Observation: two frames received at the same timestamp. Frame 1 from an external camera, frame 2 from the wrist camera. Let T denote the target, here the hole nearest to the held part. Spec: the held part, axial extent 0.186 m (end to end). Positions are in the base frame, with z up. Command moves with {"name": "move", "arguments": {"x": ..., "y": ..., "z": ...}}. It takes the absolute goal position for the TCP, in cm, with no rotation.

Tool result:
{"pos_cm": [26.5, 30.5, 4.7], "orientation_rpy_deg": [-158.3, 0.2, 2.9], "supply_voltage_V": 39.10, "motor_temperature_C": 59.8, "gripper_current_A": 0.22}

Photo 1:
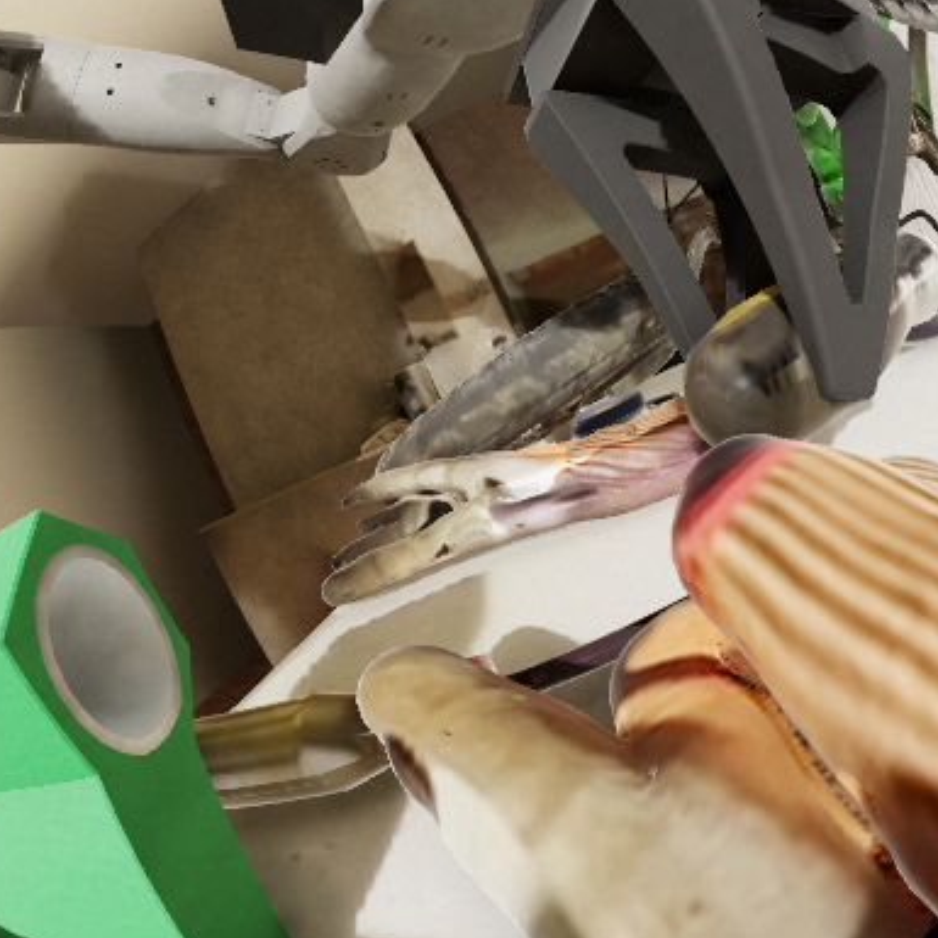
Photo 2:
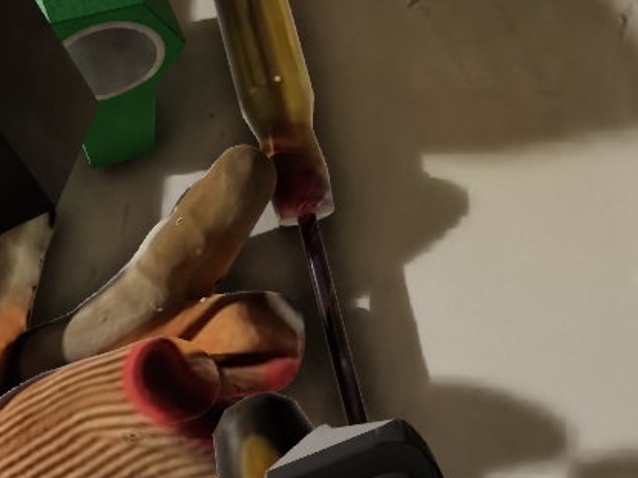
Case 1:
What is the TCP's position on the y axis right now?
30.5

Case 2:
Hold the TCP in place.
{"name": "move", "arguments": {"x": 26.5, "y": 30.5, "z": 4.7}}

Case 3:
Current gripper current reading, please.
0.22 A
